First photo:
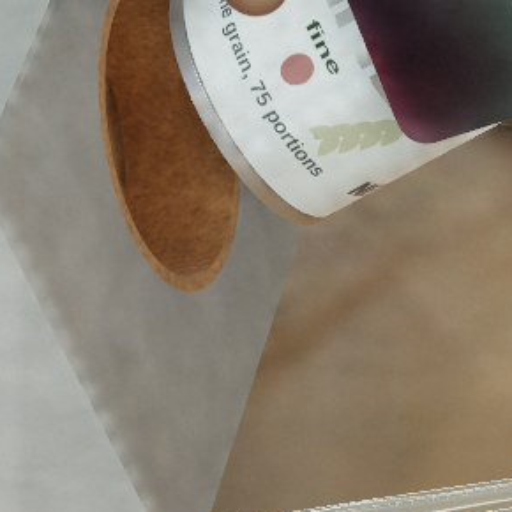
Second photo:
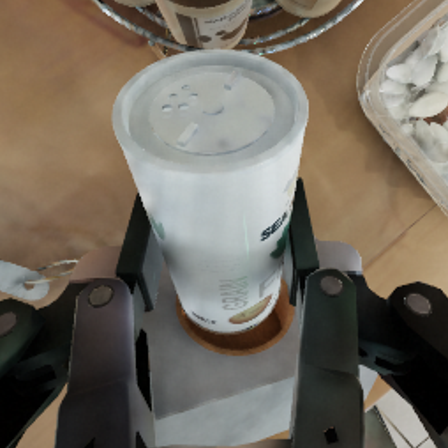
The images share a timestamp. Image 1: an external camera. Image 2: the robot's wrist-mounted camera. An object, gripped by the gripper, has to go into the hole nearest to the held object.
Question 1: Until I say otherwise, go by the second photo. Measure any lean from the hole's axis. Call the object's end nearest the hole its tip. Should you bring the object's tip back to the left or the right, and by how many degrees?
The left, 4.7°
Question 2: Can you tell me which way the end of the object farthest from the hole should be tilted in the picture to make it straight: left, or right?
Right
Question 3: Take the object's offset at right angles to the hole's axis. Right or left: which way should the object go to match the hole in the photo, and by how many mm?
Right, 3.6 mm
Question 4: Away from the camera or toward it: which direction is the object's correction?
Away from the camera.
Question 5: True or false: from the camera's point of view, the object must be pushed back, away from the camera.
True
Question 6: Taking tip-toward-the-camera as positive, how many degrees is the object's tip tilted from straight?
-18.7 degrees
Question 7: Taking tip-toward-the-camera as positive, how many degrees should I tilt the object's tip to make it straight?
18.7 degrees
